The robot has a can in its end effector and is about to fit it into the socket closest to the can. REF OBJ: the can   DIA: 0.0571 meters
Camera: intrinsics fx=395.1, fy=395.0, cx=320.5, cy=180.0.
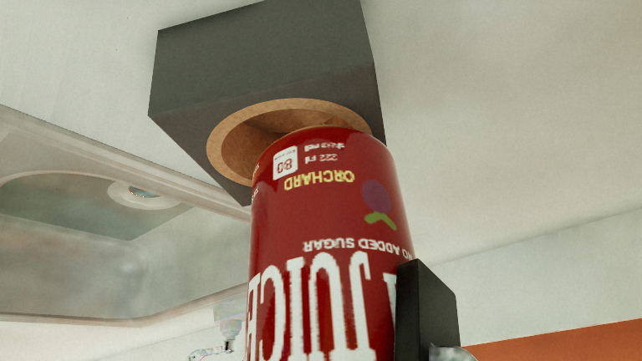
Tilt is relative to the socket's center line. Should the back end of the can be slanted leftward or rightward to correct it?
It should be slanted rightward.
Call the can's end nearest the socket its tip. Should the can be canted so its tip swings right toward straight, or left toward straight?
Left
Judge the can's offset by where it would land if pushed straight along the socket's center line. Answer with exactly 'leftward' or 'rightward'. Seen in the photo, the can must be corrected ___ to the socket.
leftward
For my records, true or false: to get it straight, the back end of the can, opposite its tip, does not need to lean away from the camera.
False
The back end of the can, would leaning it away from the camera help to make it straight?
Yes
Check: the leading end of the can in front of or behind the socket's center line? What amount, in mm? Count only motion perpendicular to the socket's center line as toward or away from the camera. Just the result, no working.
In front, 1 mm
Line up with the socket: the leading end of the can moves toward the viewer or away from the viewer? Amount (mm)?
Away, 1 mm
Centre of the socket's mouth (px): [291, 152]
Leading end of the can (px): [323, 164]
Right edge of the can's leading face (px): [383, 160]
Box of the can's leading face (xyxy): [263, 122, 383, 197]
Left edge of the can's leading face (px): [264, 168]
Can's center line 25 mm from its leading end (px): [327, 216]
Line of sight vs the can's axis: 52°
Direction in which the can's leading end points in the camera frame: [-0.06, -0.81, 0.59]
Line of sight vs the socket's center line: 57°
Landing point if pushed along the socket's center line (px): [321, 148]
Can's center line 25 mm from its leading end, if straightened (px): [330, 220]
